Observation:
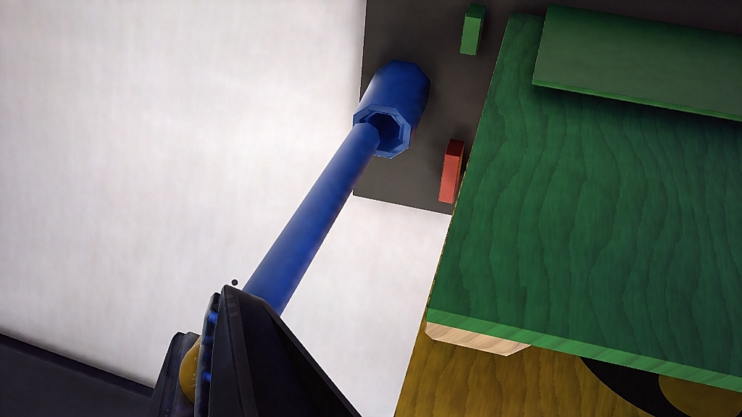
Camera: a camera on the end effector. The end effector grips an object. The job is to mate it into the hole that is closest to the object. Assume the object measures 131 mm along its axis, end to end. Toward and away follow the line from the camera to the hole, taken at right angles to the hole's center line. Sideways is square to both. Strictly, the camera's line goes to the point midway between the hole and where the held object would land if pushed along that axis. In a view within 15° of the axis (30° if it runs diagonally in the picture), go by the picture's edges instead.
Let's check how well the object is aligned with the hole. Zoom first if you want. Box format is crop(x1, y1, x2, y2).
crop(340, 90, 450, 200)
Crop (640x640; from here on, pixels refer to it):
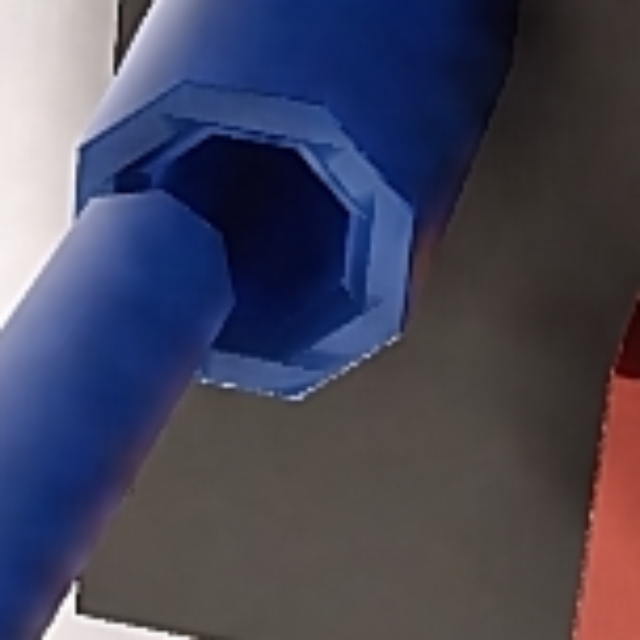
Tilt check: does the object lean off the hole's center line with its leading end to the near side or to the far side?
far side
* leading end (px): (155, 258)
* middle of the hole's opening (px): (240, 243)
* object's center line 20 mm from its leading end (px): (68, 396)
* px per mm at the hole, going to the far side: 16.2
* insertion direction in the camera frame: [0.24, -0.57, 0.79]
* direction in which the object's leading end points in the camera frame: [0.20, -0.41, 0.89]
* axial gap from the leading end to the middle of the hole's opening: 2.9 mm
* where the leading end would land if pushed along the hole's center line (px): (169, 230)
